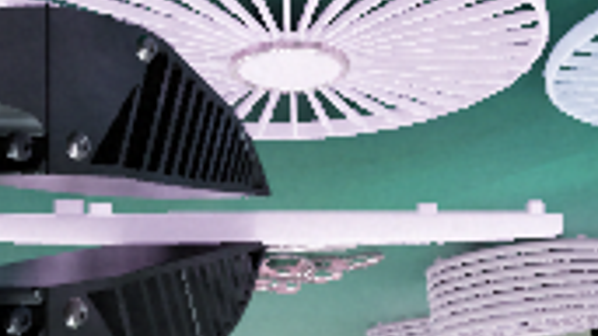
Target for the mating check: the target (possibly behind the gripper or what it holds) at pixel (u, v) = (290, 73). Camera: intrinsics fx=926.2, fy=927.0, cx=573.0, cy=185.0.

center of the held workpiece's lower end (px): (295, 202)
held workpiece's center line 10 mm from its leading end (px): (295, 240)
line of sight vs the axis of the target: 68.3 degrees
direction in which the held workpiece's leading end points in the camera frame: [0.00, -1.00, 0.03]
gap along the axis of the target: 0.0348 m
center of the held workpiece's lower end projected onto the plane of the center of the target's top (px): (287, 79)
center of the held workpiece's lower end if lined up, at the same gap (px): (298, 198)
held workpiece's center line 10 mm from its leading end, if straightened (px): (298, 239)
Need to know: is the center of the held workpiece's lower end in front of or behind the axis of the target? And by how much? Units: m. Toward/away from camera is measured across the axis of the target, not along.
Hard to tell from this view: probably between 0.0020 m behind and 0.0130 m behind. I'd look again from closer, or from another side.
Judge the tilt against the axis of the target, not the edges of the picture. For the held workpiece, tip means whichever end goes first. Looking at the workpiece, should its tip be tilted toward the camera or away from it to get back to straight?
away
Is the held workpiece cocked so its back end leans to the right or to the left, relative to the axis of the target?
left
